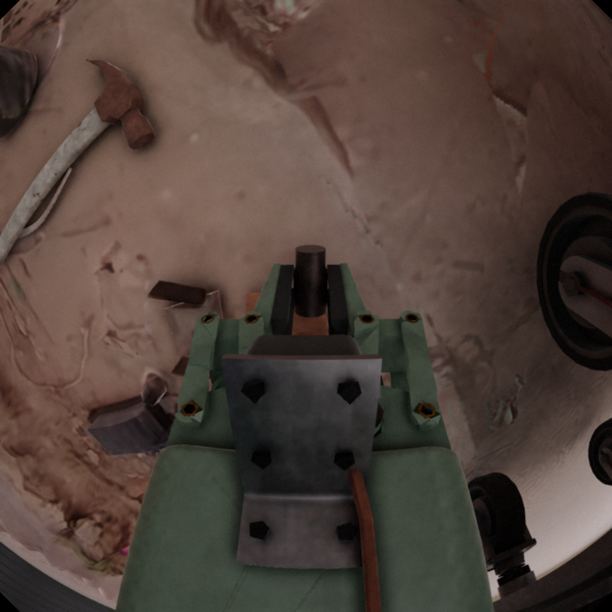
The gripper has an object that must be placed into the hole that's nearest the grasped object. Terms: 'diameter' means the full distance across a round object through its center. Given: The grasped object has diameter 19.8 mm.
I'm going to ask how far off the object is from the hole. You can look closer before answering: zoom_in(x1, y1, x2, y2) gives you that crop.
zoom_in(250, 240, 410, 400)
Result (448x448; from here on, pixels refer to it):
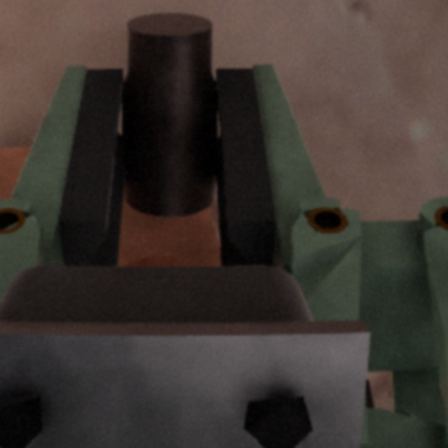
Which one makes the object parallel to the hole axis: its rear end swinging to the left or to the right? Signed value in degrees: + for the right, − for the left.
1.1
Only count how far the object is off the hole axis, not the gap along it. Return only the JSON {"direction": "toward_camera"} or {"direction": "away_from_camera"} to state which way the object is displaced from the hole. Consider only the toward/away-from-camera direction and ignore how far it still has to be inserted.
{"direction": "toward_camera"}
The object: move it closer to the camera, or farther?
Farther
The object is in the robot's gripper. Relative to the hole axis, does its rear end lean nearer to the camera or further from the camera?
further
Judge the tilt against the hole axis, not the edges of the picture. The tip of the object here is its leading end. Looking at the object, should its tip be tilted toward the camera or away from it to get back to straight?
away
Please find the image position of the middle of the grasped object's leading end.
(169, 194)
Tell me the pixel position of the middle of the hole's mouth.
(158, 285)
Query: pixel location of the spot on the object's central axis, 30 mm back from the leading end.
(169, 62)
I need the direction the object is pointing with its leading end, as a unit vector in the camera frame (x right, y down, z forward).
[0.01, 0.89, 0.45]
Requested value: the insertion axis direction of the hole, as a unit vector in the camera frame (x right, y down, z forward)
[-0.01, 0.79, 0.61]
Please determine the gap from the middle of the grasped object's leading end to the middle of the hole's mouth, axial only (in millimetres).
29.5 mm
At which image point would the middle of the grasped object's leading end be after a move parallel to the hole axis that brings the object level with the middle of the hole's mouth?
(167, 291)
